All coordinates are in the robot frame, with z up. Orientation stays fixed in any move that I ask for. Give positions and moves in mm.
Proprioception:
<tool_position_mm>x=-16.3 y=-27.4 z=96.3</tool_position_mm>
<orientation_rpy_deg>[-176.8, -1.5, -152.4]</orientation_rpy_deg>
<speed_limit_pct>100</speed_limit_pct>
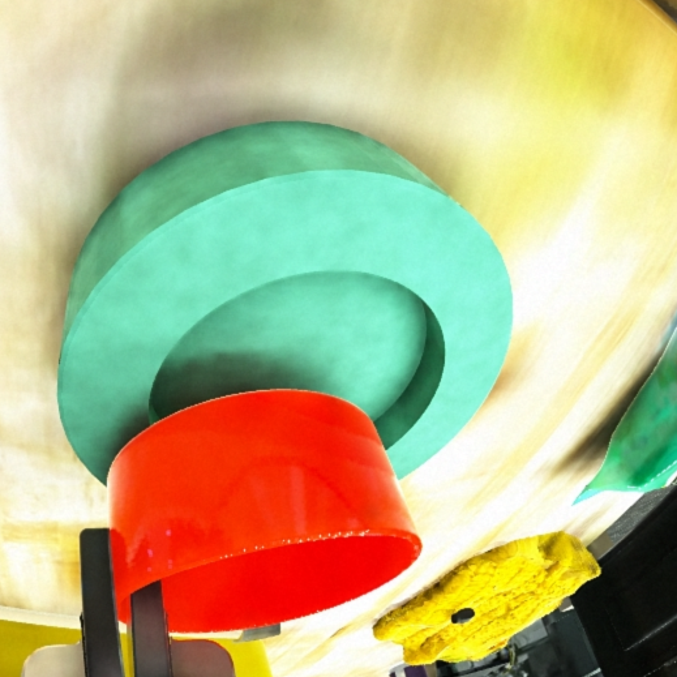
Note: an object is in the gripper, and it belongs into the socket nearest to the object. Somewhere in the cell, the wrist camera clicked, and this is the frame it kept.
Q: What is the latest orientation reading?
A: [-176.8, -1.5, -152.4]
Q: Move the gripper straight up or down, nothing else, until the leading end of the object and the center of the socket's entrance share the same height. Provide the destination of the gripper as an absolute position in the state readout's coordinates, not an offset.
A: x=-16.3 y=-27.4 z=90.8
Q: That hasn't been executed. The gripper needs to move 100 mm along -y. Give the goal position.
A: x=-16.3 y=-127.4 z=96.3
